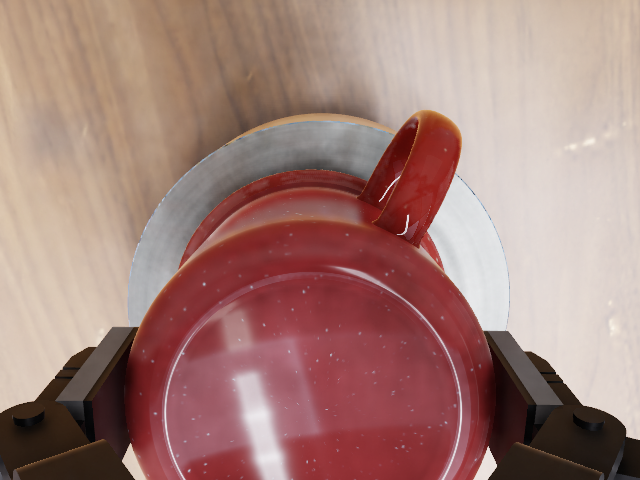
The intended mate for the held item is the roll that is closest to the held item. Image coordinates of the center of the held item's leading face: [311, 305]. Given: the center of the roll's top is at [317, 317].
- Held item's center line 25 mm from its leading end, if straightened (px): [309, 336]
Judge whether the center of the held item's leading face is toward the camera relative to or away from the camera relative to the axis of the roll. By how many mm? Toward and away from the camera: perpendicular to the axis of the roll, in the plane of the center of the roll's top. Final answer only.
10.5 mm toward
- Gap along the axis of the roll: 16.1 mm
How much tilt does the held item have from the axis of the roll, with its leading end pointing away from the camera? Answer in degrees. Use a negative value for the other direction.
4.4
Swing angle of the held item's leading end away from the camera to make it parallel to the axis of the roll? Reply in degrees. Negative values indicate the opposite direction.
-4.4
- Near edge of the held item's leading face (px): [317, 169]
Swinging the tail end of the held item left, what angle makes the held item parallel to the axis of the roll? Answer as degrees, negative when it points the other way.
0.9
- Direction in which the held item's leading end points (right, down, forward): [-0.01, -0.18, 0.98]
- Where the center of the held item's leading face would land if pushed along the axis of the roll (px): [312, 289]
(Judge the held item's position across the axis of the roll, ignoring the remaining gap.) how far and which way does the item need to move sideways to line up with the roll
2.4 mm right
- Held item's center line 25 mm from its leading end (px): [311, 330]
